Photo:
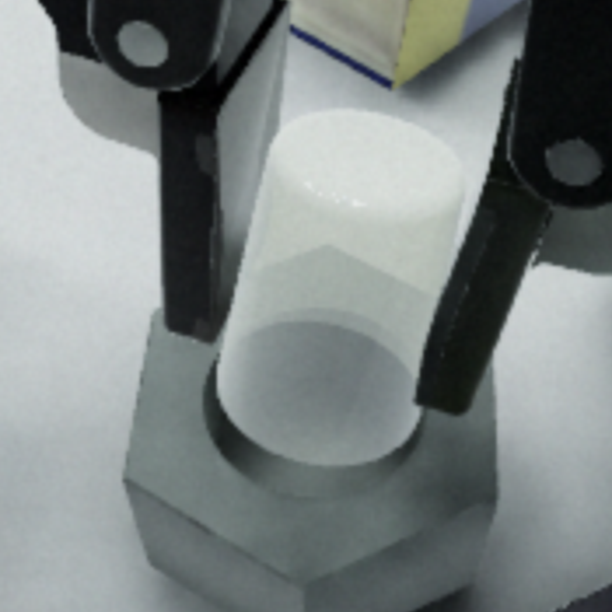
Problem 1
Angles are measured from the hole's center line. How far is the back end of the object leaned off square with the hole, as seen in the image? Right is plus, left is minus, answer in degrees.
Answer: 9°
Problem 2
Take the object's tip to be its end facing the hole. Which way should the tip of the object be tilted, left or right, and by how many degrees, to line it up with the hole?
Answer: Right, 9 degrees
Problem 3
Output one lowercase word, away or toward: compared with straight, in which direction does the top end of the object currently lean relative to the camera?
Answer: away
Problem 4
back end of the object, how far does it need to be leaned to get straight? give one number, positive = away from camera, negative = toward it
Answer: -12°
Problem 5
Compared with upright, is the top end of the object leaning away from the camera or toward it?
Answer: away
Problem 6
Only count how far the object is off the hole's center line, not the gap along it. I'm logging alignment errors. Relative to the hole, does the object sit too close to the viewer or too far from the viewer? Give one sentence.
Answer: It sits too close to the viewer.
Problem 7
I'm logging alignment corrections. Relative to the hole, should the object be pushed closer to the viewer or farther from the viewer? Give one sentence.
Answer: It should be pushed farther from the viewer.
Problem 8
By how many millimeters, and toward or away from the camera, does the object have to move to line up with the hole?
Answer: 2.9 mm away from the camera.
